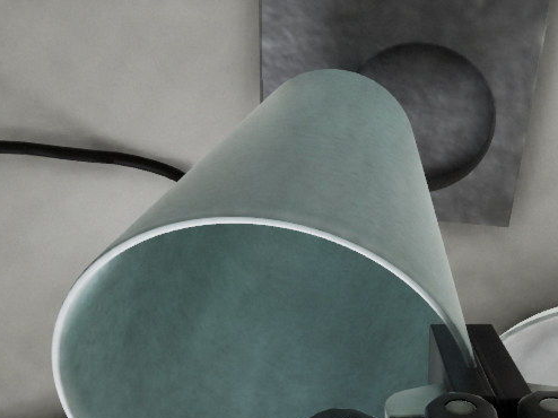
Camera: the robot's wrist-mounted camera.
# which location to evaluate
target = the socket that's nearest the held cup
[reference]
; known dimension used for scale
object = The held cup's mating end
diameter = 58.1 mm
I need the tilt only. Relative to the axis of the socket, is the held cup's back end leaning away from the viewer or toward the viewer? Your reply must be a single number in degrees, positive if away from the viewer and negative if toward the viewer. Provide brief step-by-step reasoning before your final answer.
Leading end at [333, 146]
50 mm back along its center line: [314, 216]
If it were straight, that would be at [313, 214]
The difference has a component of 1.8 px away from the viewer
At about 2.98 px/mm, that's 1.8 / 2.98 = 0.6 mm
Its back end leans asin(0.6 / 50) = 1° that way, so its leading end points toward the viewer
=> +1
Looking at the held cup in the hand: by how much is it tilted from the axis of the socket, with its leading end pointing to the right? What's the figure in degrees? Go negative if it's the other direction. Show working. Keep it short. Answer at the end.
Leading end at [333, 146]
50 mm back along its center line: [314, 216]
If it were straight, that would be at [313, 214]
The difference has a component of 1.6 px to the right
At about 3.41 px/mm, that's 1.6 / 3.41 = 0.5 mm
Its back end leans asin(0.5 / 50) = 1° that way, so its leading end points to the left
=> -1
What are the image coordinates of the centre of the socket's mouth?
[415, 121]
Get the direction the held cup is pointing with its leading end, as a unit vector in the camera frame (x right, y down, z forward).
[0.12, -0.55, 0.83]
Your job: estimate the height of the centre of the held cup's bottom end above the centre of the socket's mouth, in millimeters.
29.5 mm
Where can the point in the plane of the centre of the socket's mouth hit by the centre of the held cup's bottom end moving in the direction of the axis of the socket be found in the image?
[343, 115]
